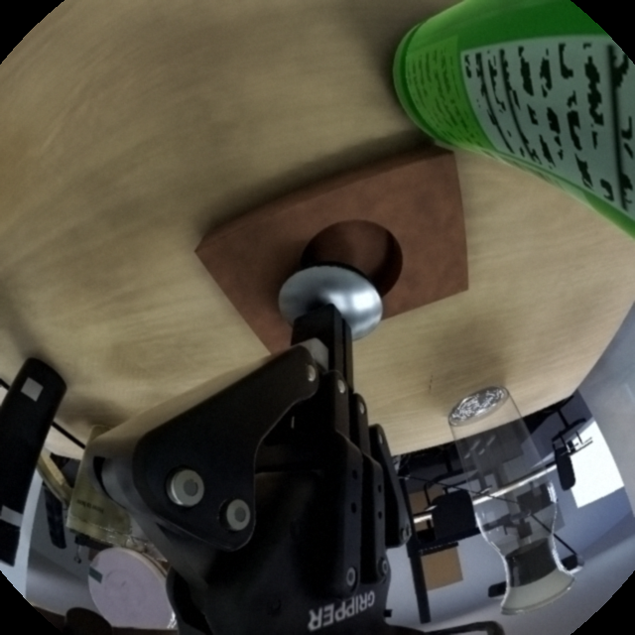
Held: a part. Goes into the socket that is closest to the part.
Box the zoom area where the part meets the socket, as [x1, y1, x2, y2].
[260, 120, 510, 370]
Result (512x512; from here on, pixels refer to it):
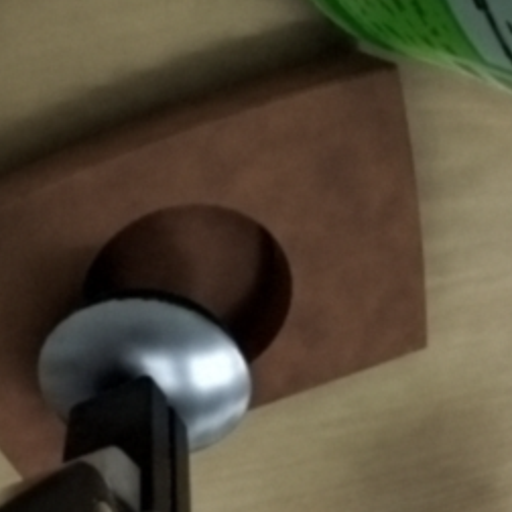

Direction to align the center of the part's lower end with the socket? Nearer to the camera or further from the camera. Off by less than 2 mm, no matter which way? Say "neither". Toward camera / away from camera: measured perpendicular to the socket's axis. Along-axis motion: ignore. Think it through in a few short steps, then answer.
Leading end at (147, 365), socket at (189, 304)
Gap along the axis ≈ 6.0 mm
Pushed straight in, it lands at (144, 350)
Its miss has a component of 34.1 px further from the camera
Scale that way ≈ 3.3 px/mm
Offset = 34.1 / 3.3 = 10.3 mm
=> Nearer

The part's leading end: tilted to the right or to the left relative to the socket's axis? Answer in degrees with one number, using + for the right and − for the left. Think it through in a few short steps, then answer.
Leading end at (147, 365)
10 mm back along its center line: (142, 393)
If it were straight, that would be at (151, 391)
The difference has a component of 10.1 px to the left
At about 4.29 px/mm, that's 10.1 / 4.29 = 2.4 mm
Its back end leans asin(2.4 / 10) = 14° that way, so its leading end points to the right
=> 14
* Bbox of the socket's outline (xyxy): [81, 204, 291, 386]
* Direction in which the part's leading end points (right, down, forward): [0.15, -0.71, 0.69]
